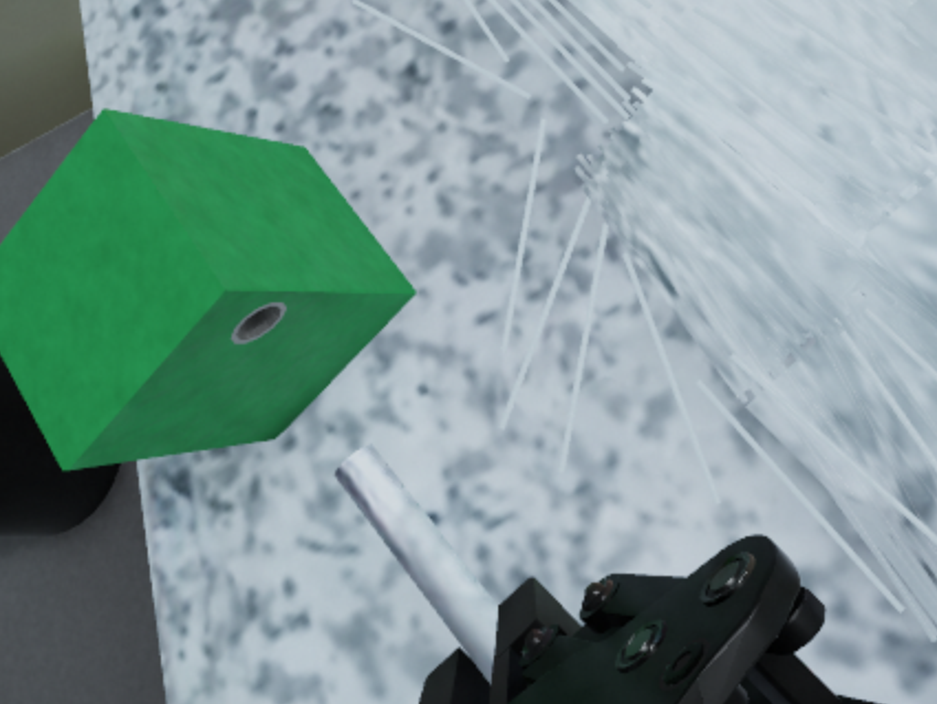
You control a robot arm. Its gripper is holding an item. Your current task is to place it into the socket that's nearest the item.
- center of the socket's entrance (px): (258, 323)
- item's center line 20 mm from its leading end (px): (433, 565)
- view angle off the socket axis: 67 deg
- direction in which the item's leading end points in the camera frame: [-0.59, -0.68, 0.43]
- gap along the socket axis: 30.8 mm

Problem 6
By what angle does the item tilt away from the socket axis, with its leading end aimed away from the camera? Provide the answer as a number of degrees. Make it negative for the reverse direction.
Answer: -2

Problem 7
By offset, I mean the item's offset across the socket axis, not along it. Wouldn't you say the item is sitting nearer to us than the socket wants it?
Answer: Yes

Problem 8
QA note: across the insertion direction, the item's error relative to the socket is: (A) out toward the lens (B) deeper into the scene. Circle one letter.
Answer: A

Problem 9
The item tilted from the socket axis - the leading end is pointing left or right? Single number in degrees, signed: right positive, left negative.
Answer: -3
